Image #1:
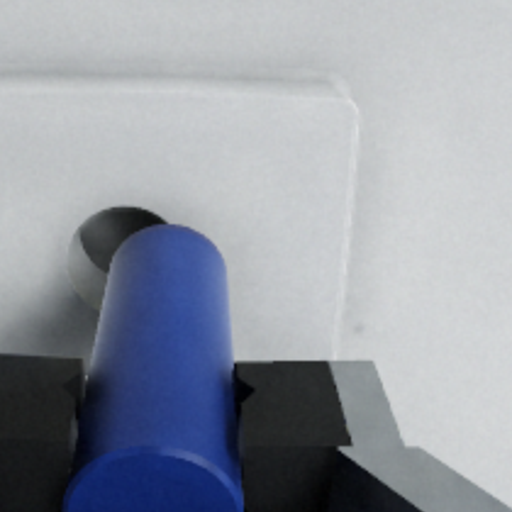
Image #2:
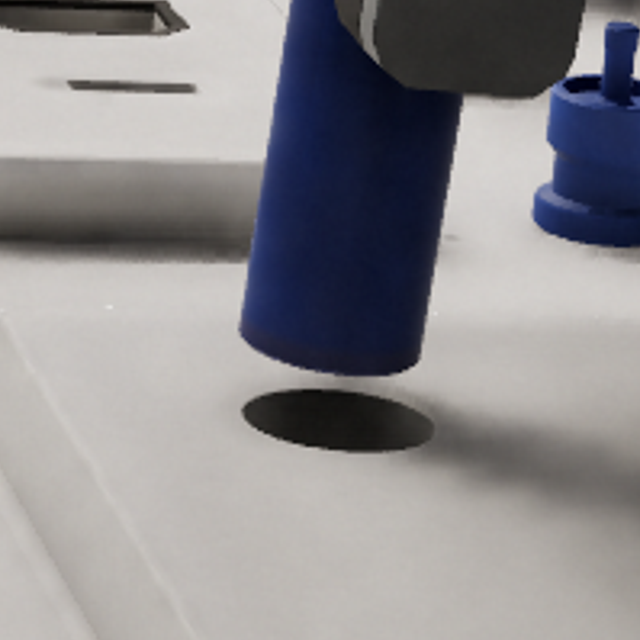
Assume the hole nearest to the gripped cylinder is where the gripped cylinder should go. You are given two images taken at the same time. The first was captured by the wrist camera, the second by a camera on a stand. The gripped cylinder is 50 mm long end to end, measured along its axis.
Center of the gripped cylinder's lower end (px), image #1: (168, 277)
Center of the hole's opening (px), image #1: (125, 263)
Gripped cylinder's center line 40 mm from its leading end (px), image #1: (156, 455)
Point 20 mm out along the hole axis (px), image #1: (114, 323)
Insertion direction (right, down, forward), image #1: [0.07, -0.37, 0.93]
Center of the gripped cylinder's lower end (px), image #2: (328, 348)
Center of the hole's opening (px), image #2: (339, 419)
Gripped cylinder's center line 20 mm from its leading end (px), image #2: (363, 132)
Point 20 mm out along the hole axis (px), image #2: (361, 201)
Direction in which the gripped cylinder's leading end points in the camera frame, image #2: [-0.16, 0.94, 0.30]
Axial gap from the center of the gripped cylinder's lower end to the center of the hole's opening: 4.5 mm
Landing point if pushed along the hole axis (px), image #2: (323, 396)
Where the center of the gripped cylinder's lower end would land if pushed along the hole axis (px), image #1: (169, 265)
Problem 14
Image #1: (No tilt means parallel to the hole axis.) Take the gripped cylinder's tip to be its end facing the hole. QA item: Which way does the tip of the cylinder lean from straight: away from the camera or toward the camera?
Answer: The tip leans 3° toward the camera.
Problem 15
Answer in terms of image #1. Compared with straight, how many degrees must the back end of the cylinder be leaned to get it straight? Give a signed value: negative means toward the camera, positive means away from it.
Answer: -3°
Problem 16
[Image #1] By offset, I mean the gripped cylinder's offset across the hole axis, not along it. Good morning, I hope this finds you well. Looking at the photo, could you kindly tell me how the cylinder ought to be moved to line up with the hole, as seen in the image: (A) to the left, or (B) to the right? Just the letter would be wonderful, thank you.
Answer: A
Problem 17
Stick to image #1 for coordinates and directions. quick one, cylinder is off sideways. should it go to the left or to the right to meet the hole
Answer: to the left
